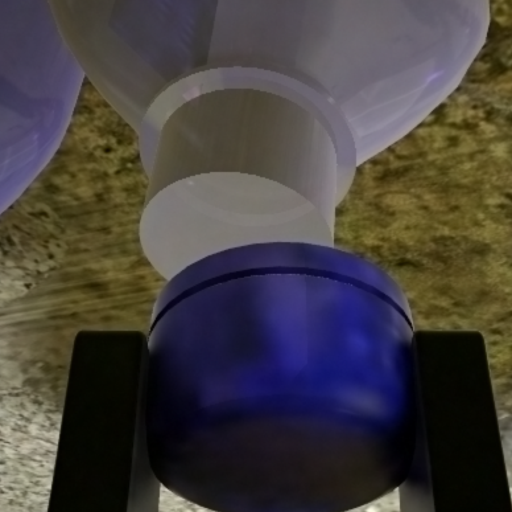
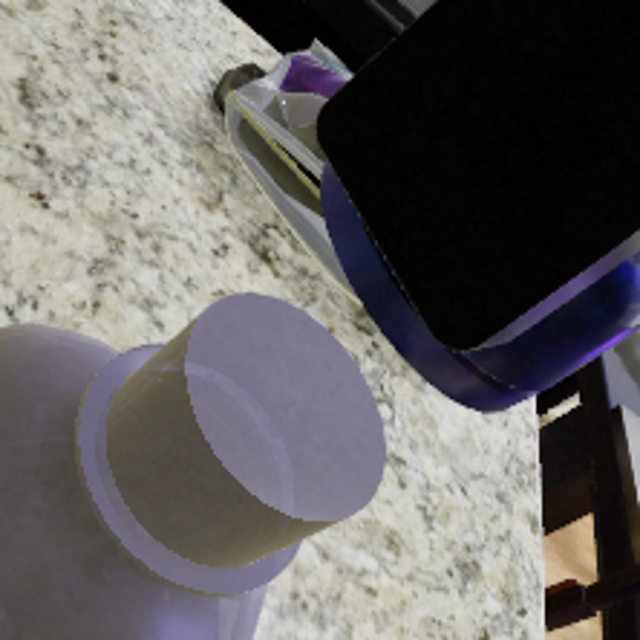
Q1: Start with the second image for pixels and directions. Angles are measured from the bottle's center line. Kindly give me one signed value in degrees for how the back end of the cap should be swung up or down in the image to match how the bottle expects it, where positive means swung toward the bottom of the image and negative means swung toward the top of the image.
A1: -2°

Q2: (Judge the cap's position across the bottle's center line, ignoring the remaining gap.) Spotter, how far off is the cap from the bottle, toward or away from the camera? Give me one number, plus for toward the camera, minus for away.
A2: -8.2 mm

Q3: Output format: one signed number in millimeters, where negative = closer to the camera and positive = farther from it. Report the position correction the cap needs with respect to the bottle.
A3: -8.2

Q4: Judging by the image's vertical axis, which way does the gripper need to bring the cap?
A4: Down

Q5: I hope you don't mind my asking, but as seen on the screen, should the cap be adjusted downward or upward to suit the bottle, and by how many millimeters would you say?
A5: Downward, 2.3 mm

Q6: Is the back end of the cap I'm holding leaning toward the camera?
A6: No.
